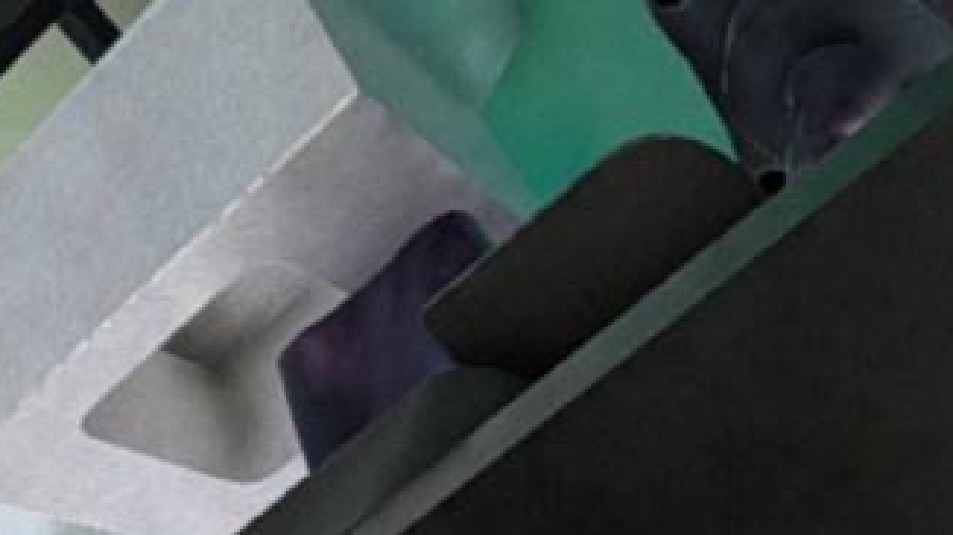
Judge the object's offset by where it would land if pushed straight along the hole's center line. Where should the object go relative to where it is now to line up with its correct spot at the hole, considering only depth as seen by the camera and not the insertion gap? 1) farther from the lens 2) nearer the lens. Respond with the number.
1
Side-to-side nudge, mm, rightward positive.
-27.6 mm
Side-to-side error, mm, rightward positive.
27.6 mm
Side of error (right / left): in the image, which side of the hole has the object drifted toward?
Right
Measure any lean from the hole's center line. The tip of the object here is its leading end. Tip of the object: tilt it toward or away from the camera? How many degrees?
Toward, 5°
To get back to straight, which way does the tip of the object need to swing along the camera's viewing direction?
Toward the camera
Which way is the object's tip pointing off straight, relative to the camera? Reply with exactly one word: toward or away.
away
